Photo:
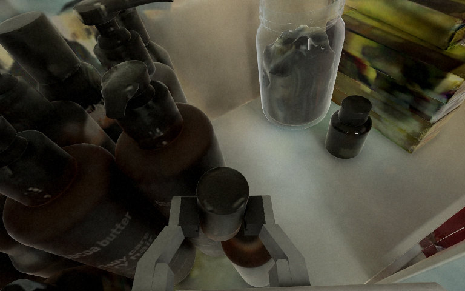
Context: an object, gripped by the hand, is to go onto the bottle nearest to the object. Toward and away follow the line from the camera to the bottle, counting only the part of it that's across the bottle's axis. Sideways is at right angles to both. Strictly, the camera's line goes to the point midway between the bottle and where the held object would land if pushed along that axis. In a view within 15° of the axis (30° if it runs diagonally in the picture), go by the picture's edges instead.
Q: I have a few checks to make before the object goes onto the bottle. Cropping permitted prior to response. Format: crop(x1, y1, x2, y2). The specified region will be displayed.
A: crop(140, 130, 300, 290)
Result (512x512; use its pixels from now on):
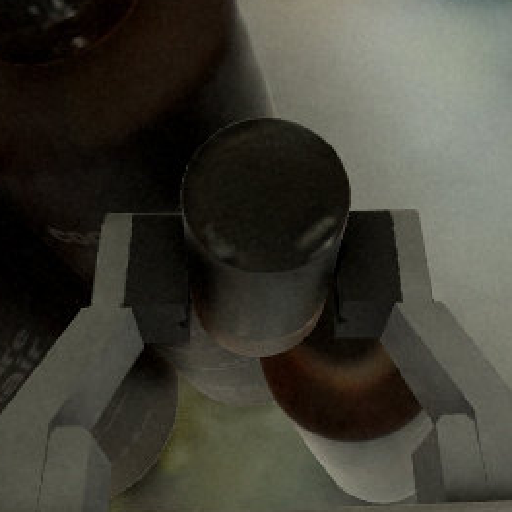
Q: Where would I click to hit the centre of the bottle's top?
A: [346, 327]
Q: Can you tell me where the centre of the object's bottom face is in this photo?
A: [258, 289]
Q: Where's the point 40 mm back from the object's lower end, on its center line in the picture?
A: [265, 204]
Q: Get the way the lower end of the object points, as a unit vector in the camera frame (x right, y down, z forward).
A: [-0.07, 0.60, 0.79]
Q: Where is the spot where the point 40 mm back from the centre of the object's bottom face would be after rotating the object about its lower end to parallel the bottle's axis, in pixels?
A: [208, 201]
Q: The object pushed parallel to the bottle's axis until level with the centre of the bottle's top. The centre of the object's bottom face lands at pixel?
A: [276, 319]
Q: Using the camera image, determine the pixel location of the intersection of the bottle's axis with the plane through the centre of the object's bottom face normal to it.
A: [335, 297]
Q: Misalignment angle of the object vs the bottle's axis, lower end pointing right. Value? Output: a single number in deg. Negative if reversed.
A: -12
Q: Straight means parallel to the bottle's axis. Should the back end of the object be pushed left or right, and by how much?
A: Left, 12°
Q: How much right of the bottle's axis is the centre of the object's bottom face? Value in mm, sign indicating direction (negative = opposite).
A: -13.3
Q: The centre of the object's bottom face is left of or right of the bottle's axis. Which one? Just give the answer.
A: left
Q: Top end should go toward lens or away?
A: away
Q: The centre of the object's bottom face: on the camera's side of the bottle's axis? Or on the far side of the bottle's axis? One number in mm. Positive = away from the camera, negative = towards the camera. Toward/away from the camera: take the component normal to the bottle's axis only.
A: 8.8
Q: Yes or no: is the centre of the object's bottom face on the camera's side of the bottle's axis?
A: no
